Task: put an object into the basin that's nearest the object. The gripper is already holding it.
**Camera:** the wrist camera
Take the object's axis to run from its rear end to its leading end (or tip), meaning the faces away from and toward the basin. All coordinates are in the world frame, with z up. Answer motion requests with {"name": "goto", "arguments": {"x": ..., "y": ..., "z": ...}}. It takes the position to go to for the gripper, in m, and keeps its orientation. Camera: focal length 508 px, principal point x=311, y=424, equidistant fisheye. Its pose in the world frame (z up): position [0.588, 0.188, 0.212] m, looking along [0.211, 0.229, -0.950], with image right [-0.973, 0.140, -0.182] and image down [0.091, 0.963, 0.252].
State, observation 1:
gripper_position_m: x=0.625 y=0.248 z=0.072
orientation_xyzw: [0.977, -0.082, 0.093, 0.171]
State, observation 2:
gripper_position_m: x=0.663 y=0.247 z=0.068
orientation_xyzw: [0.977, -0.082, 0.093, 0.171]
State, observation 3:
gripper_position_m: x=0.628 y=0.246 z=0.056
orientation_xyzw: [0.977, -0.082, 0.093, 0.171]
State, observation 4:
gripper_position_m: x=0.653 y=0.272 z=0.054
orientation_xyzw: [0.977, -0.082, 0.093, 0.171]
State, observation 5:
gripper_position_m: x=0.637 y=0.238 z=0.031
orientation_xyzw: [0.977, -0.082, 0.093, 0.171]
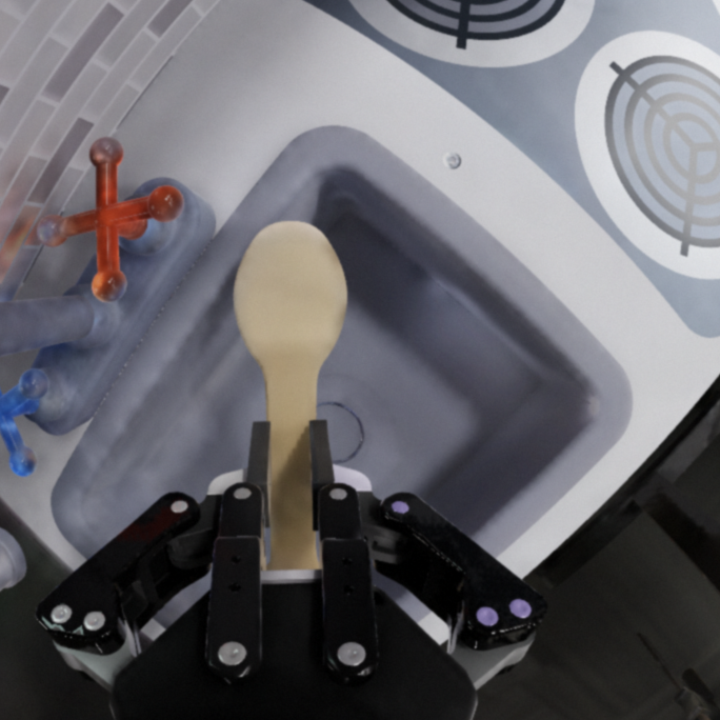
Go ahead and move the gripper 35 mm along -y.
{"name": "goto", "arguments": {"x": 0.637, "y": 0.203, "z": 0.031}}
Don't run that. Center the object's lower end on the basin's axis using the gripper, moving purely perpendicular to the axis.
{"name": "goto", "arguments": {"x": 0.643, "y": 0.262, "z": 0.031}}
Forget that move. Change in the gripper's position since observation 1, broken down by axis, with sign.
x=0.012 y=-0.010 z=-0.041
